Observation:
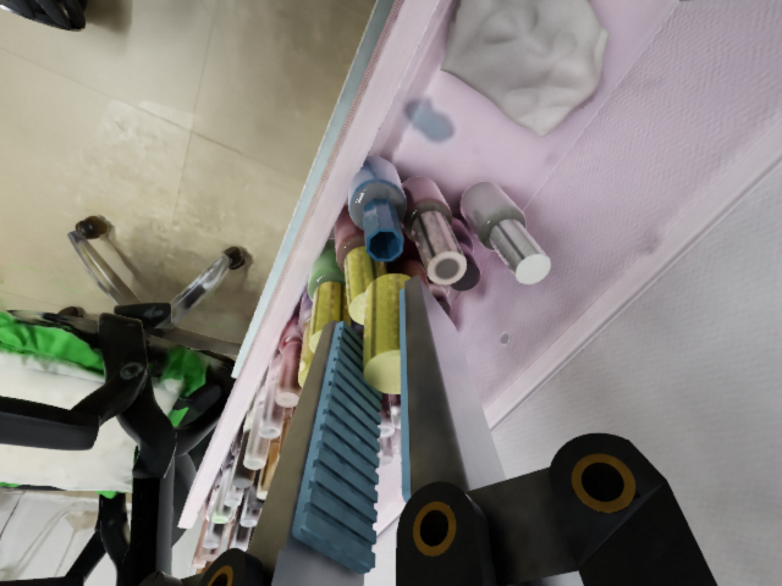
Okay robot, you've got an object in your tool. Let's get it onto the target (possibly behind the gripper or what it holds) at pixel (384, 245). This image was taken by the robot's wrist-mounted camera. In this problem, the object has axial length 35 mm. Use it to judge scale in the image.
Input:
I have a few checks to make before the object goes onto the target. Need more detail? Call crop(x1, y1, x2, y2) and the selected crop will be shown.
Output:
crop(270, 190, 530, 450)
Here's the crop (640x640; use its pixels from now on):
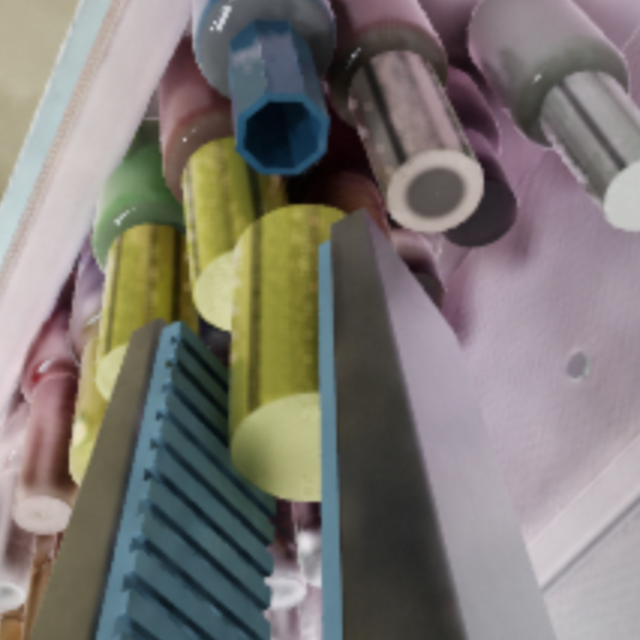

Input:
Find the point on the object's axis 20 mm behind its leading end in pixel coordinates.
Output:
(311, 358)

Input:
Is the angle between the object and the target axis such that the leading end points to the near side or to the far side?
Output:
near side

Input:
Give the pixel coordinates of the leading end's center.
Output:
(305, 259)

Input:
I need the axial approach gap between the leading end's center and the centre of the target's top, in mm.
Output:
25.9

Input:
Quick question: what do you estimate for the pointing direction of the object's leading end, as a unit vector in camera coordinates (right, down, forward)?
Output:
[-0.03, -0.63, 0.77]

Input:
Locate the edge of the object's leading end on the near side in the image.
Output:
(294, 203)

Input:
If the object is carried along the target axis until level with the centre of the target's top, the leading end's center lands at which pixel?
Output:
(288, 169)

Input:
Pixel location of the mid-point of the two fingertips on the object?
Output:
(293, 352)

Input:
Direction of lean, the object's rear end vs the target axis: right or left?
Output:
left

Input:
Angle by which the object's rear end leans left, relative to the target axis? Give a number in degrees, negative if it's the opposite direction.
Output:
+4

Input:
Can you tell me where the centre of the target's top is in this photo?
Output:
(282, 135)

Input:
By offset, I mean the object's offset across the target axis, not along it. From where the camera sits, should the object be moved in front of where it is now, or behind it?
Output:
in front
